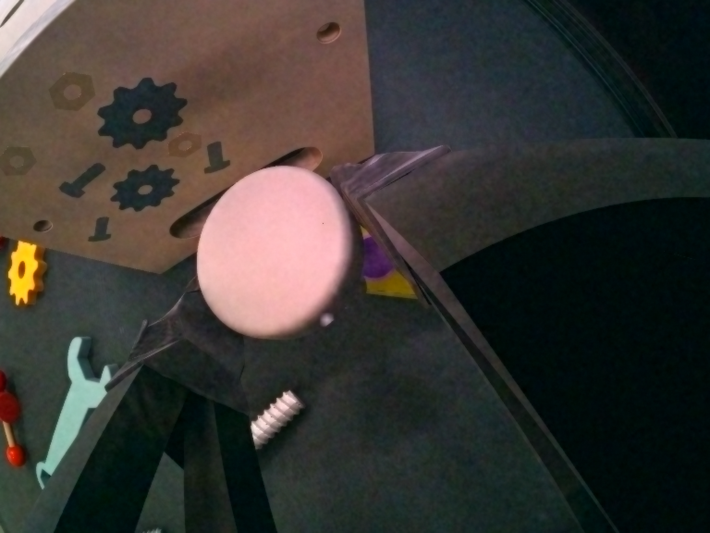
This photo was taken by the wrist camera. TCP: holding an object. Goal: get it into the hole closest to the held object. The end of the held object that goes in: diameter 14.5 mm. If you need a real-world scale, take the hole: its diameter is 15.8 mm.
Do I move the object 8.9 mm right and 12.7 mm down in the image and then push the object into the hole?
Not yet. That move goes the wrong way. Tilt the object's rear end 11° right and 4° down in the image, pivoting on its leading end. Shift the object 8.9 mm right and 12.7 mm up in the image. Then push it straight in.
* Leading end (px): (347, 288)
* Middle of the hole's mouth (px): (374, 257)
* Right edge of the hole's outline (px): (395, 256)
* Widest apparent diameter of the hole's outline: 42 px
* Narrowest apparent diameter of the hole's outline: 41 px
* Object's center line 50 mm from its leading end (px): (275, 252)
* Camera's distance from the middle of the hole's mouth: 12.5 cm
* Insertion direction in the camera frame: [0.08, 0.14, 0.99]
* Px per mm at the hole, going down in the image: 2.6
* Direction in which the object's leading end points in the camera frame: [0.26, 0.20, 0.94]
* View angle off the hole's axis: 10°

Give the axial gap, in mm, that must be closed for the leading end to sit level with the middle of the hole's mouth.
Unclear when looking along the axis: about 7 to 20 mm. A side view would settle it.
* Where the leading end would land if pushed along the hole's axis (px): (350, 290)
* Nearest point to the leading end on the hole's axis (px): (373, 250)
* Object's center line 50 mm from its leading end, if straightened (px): (320, 267)
